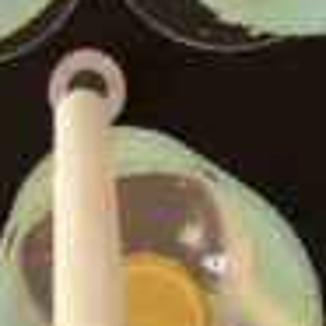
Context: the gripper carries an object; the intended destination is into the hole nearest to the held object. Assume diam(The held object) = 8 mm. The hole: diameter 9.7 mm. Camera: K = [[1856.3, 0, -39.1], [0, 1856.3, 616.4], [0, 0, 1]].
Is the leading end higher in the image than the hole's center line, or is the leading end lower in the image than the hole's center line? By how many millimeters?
1 mm higher

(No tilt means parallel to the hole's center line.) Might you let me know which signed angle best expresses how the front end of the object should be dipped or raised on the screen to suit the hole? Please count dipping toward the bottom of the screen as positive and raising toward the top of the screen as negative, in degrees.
+14°

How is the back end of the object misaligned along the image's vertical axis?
Tilted down

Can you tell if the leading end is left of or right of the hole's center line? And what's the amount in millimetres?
1 mm left
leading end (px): x=82, y=116
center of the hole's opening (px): x=87, y=90
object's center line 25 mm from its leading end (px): x=84, y=168
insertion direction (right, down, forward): [0.06, -0.30, 0.95]
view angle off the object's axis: 16°
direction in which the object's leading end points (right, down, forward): [0.04, -0.51, 0.86]

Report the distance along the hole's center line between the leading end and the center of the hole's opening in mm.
Unclear from nearly end-on: probably 142 to 186 mm. A side view would settle it.
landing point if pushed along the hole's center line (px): x=83, y=88
